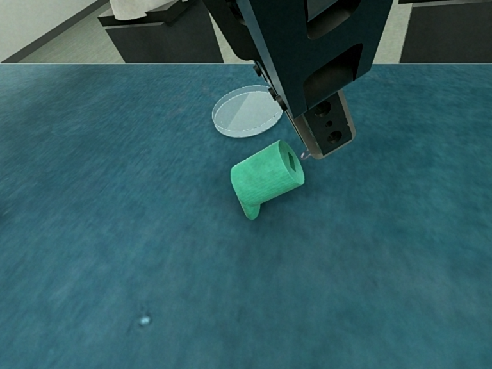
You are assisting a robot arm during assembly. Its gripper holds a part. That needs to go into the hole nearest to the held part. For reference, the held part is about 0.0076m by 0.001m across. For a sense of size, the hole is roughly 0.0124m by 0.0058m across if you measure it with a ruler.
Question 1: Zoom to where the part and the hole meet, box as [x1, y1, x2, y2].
[250, 90, 350, 190]
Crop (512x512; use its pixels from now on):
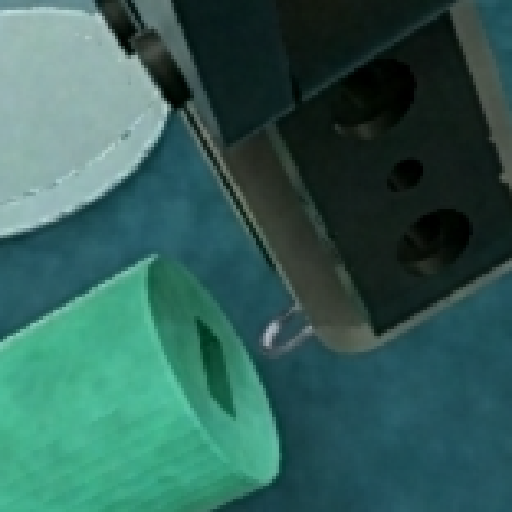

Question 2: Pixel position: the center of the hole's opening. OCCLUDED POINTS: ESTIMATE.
x=215, y=367

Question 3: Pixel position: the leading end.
x=261, y=351

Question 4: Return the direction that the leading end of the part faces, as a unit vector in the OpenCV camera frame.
[-0.72, 0.60, 0.35]

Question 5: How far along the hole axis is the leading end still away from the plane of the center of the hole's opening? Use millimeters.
6.4 mm

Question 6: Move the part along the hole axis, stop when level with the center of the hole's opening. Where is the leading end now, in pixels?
x=206, y=379

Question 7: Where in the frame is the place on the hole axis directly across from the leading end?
x=268, y=340

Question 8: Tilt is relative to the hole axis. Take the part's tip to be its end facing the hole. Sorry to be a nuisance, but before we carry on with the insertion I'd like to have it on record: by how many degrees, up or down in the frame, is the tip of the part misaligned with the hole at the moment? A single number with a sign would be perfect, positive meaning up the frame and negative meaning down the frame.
-11.7°

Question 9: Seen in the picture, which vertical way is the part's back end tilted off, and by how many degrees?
Up, 11.7°

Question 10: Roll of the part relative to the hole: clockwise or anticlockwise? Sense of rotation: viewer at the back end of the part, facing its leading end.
clockwise

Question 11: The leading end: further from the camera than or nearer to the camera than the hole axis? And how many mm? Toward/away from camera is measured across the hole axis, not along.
nearer, 4.6 mm

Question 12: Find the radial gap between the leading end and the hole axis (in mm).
4.7 mm
